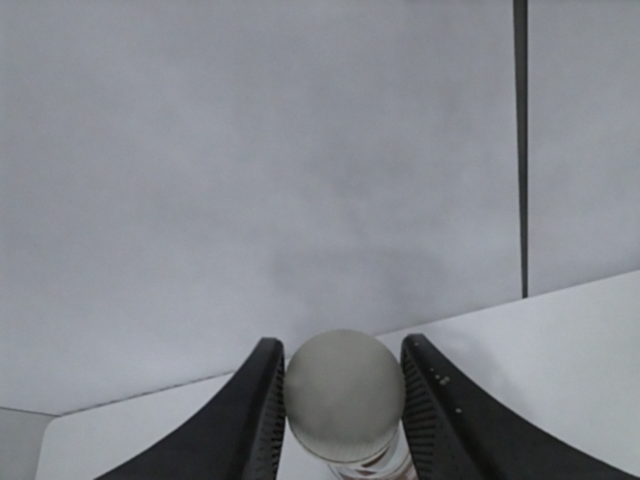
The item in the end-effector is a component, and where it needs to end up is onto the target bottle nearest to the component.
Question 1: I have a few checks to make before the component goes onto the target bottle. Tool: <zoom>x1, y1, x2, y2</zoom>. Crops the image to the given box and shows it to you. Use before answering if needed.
<zoom>230, 280, 430, 480</zoom>
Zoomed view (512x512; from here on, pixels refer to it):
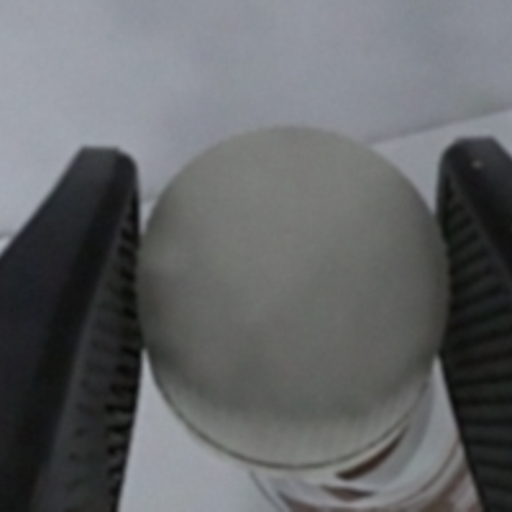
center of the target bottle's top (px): [324, 378]
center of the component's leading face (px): [289, 320]
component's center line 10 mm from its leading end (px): [291, 282]
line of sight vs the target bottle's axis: 19°
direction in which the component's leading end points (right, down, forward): [0.02, 0.67, 0.74]
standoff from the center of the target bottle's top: 9 mm
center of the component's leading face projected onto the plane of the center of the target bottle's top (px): [316, 332]
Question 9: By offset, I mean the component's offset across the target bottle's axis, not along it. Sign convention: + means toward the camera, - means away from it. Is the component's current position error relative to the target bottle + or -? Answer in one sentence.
The error is -.
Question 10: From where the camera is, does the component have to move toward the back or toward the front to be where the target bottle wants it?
front
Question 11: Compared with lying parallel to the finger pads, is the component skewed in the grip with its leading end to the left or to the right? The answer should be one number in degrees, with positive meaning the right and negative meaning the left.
0
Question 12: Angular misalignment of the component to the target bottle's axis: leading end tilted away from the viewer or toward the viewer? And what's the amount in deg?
15° away
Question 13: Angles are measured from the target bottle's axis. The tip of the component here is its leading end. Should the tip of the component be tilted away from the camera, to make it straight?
No
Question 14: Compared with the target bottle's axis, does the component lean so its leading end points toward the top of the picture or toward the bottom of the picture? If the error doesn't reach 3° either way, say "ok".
down
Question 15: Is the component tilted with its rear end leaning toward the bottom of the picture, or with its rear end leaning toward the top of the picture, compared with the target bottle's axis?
up
